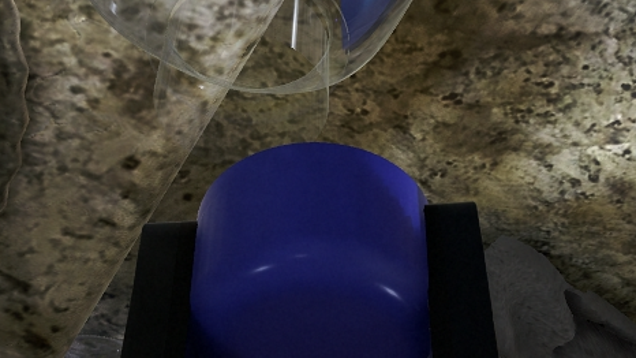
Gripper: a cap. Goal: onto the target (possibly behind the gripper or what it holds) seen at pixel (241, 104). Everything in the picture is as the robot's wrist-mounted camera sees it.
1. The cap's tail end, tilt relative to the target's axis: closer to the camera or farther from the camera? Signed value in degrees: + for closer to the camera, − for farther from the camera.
0.8

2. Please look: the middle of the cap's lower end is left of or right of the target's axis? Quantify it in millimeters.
11 mm right

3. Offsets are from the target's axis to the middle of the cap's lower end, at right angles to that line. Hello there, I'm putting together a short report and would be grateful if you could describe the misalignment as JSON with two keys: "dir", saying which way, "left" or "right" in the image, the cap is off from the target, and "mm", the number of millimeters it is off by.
{"dir": "right", "mm": 11}

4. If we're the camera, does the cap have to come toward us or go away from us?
toward us

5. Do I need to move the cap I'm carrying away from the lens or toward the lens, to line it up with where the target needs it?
I need to move it toward the lens.

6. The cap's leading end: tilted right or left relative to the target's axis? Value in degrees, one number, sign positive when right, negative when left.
-0.1
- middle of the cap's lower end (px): (315, 228)
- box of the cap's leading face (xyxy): [198, 140, 432, 305]
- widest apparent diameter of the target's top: 176 px
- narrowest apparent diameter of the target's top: 134 px
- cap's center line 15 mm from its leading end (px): (313, 317)
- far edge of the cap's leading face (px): (307, 305)
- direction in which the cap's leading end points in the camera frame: [-0.03, -0.63, 0.77]
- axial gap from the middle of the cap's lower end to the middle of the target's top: 21 mm
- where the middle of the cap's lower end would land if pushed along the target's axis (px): (317, 126)
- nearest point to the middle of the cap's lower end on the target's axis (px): (230, 206)
